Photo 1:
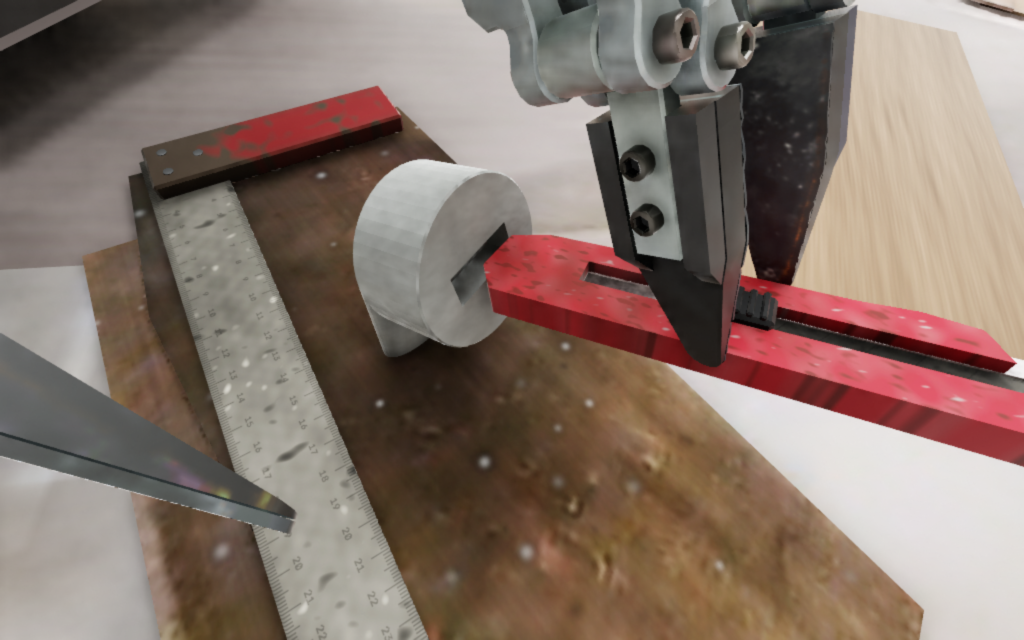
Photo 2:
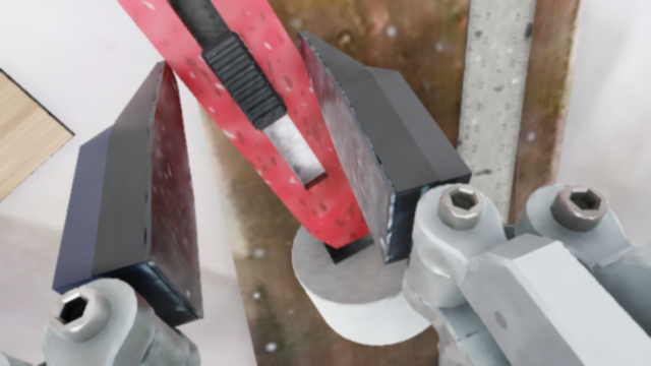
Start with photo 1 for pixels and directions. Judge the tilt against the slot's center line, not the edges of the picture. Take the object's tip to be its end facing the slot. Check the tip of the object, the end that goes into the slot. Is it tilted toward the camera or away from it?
Toward the camera

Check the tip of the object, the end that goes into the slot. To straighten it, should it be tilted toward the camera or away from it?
Away from it

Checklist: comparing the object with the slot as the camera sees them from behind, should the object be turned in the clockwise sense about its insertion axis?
No

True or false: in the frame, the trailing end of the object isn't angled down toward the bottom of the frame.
True
